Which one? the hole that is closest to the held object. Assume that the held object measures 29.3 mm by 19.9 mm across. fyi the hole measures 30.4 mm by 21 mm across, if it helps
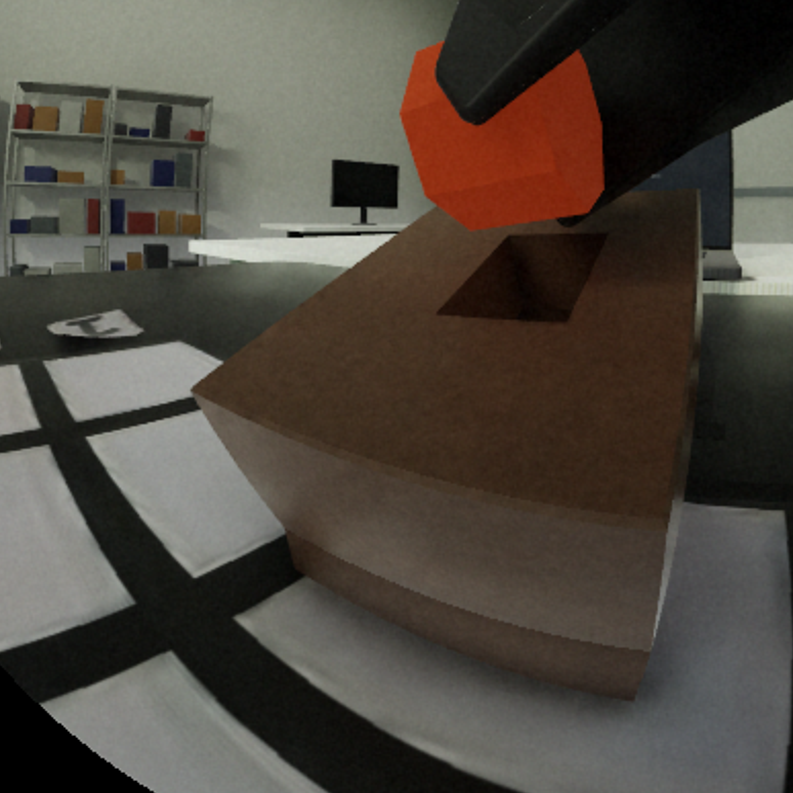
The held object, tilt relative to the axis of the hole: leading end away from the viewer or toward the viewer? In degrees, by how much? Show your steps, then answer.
Leading end at (539, 209)
10 mm back along its center line: (522, 149)
If it were straight, that would be at (528, 149)
The difference has a component of 0.9 px away from the viewer
At about 1.25 px/mm, that's 0.9 / 1.25 = 0.7 mm
Its back end leans asin(0.7 / 10) = 4° that way, so its leading end points toward the viewer
Answer: 4° toward
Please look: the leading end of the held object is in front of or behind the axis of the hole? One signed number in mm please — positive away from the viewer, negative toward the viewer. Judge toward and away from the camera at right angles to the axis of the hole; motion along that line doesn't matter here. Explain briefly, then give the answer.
Leading end at (539, 209), hole at (531, 269)
Gap along the axis ≈ 10.5 mm
Pushed straight in, it lands at (548, 267)
Its miss has a component of 0.8 px toward the viewer
Scale that way ≈ 2.58 px/mm
Offset = 0.8 / 2.58 = 0.3 mm
Answer: -0.3
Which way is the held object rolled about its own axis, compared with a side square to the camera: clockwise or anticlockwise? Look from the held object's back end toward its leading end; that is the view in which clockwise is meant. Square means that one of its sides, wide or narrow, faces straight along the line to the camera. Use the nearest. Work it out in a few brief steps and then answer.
Across its leading end, its midline runs from (485, 218) to (598, 199)
Square to the camera, that would run from (479, 225) to (598, 193)
So it's rolled about 23° clockwise
Answer: Clockwise
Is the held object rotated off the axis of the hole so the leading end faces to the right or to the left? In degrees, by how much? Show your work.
Leading end at (539, 209)
10 mm back along its center line: (522, 149)
If it were straight, that would be at (528, 149)
The difference has a component of 5.9 px to the left
At about 6.42 px/mm, that's 5.9 / 6.42 = 0.9 mm
Its back end leans asin(0.9 / 10) = 5° that way, so its leading end points to the right
Answer: 5° right
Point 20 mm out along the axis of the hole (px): (510, 155)
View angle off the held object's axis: 75°
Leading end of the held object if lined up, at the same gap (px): (520, 212)
